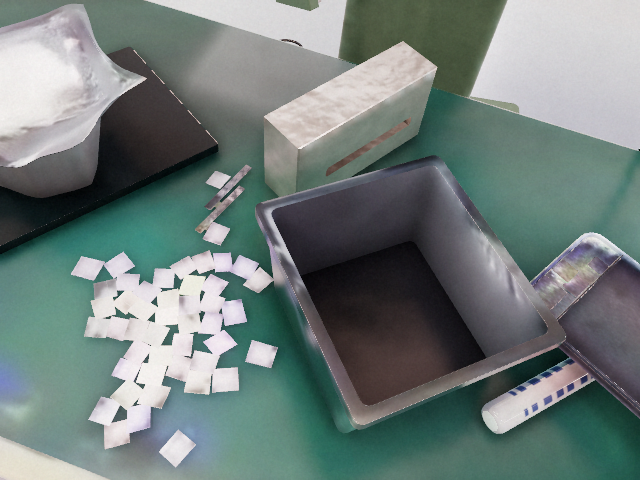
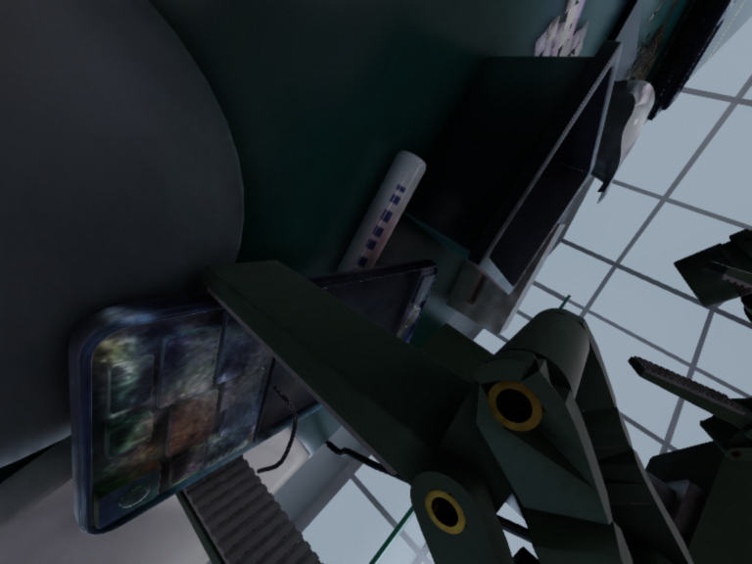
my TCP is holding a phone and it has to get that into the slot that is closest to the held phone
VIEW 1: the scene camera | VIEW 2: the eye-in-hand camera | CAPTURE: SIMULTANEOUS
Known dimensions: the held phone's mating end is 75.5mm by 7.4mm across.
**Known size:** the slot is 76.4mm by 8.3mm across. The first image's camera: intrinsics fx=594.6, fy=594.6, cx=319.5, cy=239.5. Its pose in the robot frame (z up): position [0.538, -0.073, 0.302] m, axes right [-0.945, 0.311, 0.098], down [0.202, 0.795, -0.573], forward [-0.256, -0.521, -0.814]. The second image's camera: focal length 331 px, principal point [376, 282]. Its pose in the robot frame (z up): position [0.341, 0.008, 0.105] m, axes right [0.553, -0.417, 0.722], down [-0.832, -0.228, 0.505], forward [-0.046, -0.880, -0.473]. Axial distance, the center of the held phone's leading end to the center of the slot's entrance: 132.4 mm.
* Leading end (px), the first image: [550, 263]
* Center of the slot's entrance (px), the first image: [370, 145]
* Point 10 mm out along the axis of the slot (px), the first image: [380, 155]
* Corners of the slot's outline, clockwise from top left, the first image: [326, 168], [412, 116], [409, 124], [325, 177]
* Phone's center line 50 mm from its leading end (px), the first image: [626, 324]
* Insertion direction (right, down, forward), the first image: [-0.65, -0.66, 0.38]
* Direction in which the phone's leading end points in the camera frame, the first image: [-0.66, -0.64, 0.39]
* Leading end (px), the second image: [416, 312]
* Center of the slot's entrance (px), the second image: [486, 269]
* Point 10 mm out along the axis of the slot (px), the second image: [482, 270]
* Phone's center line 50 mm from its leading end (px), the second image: [370, 330]
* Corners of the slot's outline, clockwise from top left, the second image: [500, 230], [508, 234], [473, 305], [465, 301]
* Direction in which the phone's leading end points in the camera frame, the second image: [0.59, -0.12, 0.80]
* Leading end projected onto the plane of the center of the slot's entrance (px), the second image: [484, 287]
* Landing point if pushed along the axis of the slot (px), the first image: [389, 127]
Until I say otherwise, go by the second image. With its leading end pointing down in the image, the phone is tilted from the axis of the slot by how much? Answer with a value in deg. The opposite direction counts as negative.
-1
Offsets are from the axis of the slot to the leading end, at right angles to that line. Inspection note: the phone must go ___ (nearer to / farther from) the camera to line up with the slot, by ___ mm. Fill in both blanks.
Nearer to, 6.9 mm
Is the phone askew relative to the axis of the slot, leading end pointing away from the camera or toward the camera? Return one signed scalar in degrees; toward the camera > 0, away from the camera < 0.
0
